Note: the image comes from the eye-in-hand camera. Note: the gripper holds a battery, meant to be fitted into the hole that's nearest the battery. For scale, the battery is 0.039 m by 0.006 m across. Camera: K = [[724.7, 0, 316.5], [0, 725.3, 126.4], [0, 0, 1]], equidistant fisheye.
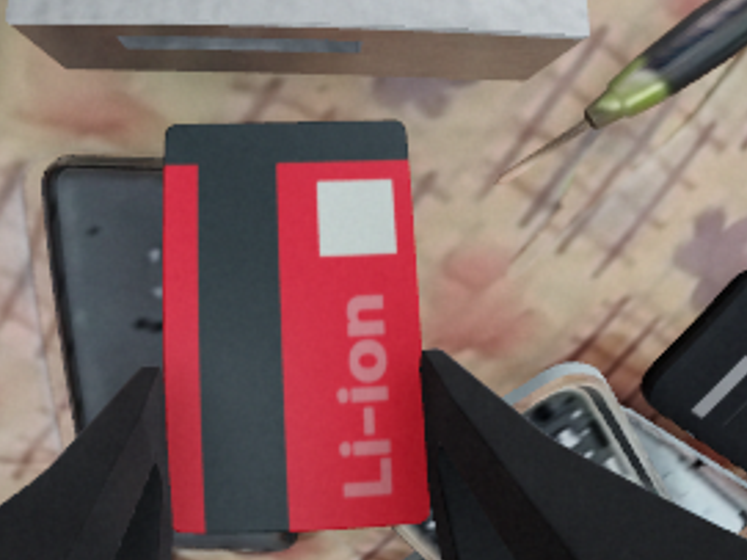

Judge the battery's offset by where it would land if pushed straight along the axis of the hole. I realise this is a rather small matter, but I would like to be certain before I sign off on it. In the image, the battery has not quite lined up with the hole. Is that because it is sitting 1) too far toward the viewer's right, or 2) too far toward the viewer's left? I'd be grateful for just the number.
1
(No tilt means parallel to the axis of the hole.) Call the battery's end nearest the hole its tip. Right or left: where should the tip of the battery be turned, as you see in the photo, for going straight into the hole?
right
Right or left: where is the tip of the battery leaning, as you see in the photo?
left
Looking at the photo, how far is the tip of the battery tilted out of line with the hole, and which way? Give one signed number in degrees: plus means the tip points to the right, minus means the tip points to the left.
-3°
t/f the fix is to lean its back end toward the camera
false
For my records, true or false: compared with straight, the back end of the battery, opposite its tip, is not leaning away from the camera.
True
